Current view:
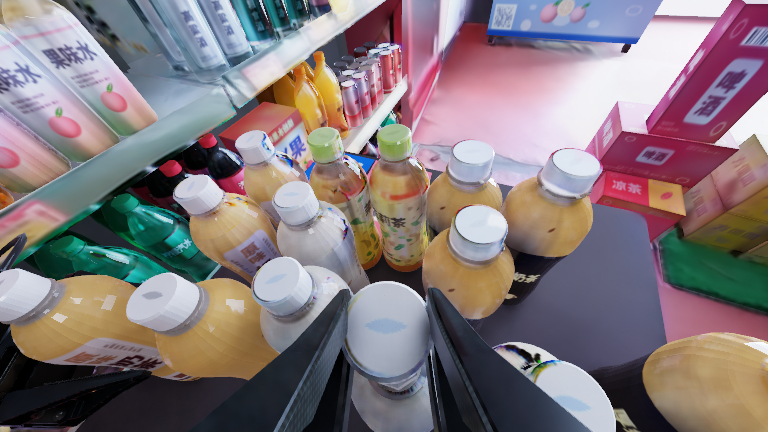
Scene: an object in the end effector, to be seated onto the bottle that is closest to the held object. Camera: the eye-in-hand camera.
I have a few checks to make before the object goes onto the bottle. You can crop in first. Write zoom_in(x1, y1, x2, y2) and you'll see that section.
zoom_in(290, 260, 460, 430)
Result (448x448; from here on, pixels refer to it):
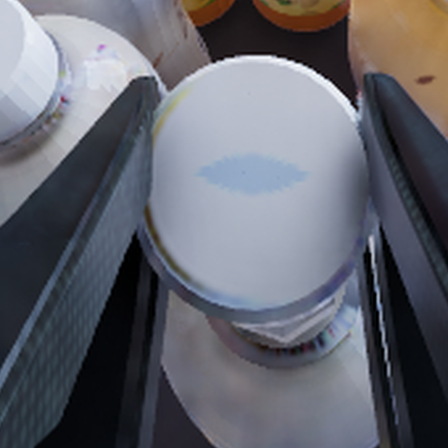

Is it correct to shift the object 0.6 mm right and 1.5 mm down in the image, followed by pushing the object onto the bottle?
No. Tilt the object's top 4 degrees up in the image, pivoting on its lower end. Then make that move, and slide it straight on.
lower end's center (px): (260, 199)
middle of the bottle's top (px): (275, 250)
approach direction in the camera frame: [0.08, 0.61, 0.79]
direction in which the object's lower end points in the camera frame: [0.07, 0.55, 0.83]

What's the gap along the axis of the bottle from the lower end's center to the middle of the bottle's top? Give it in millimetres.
Can't tell exactly when looking along the axis: about 27 to 41 mm. A look from the side would help.
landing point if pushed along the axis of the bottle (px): (271, 241)
